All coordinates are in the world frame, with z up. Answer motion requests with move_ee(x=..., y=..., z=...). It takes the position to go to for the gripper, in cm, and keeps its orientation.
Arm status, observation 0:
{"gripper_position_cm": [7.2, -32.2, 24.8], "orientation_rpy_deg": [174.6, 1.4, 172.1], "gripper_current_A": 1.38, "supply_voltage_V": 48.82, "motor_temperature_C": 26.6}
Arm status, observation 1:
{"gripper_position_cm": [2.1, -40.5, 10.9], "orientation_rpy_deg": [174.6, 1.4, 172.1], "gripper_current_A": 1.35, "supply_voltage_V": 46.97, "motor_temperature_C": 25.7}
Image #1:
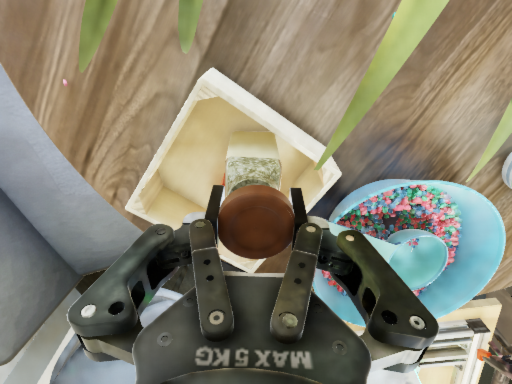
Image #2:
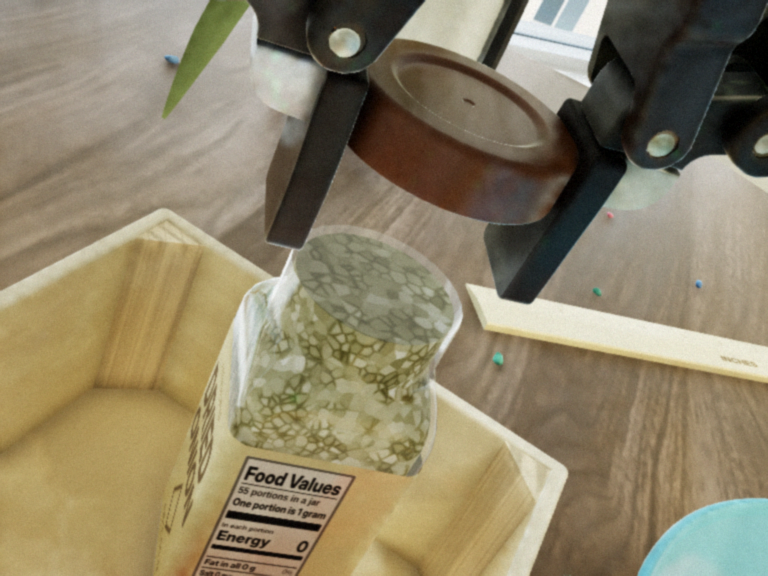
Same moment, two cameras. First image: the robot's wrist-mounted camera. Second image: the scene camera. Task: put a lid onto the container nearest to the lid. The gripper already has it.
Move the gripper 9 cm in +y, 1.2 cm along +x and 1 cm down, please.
move_ee(x=3.3, y=-31.5, z=9.9)
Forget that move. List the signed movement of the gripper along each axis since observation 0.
[-5.1, -8.3, -13.9]
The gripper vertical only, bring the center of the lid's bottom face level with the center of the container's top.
move_ee(x=2.1, y=-40.5, z=8.1)
